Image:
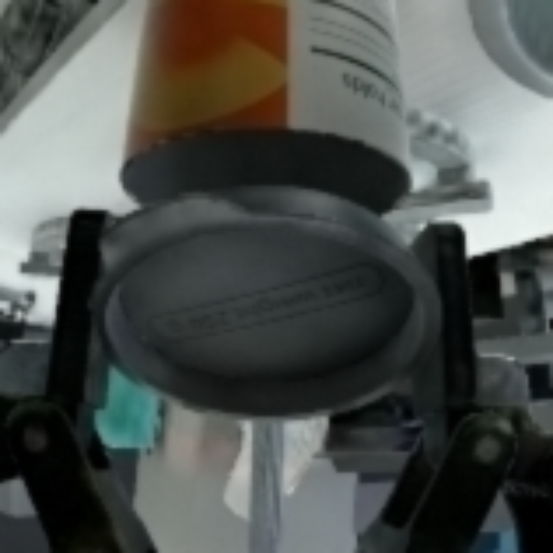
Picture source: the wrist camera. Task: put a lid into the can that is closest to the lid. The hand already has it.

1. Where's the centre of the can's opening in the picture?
(265, 191)

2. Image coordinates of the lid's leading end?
(265, 301)

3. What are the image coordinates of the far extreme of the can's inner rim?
(264, 233)

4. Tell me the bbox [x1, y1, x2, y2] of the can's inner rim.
[126, 127, 405, 233]

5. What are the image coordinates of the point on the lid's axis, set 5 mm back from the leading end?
(265, 322)

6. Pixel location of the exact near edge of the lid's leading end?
(268, 185)

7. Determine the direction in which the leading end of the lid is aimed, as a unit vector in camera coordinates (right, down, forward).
[0.03, -0.59, 0.80]

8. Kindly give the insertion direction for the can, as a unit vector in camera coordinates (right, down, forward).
[0.03, -0.90, 0.44]

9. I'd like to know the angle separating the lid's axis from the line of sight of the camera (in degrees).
52 degrees

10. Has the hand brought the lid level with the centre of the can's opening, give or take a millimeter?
No

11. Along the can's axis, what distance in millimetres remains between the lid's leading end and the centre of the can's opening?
26.4 mm

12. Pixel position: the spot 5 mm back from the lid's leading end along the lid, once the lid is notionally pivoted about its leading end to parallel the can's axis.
(265, 326)

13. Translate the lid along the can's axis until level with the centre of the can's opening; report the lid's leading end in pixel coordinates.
(268, 177)

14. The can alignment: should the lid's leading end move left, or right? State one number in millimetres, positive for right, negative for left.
-0.6

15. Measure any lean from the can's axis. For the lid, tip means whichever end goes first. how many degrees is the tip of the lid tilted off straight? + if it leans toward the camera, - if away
-27°

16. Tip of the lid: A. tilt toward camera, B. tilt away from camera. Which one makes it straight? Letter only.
A

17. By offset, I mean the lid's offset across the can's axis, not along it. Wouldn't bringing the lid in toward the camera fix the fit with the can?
No

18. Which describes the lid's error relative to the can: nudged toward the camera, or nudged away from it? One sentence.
It's nudged toward the camera.
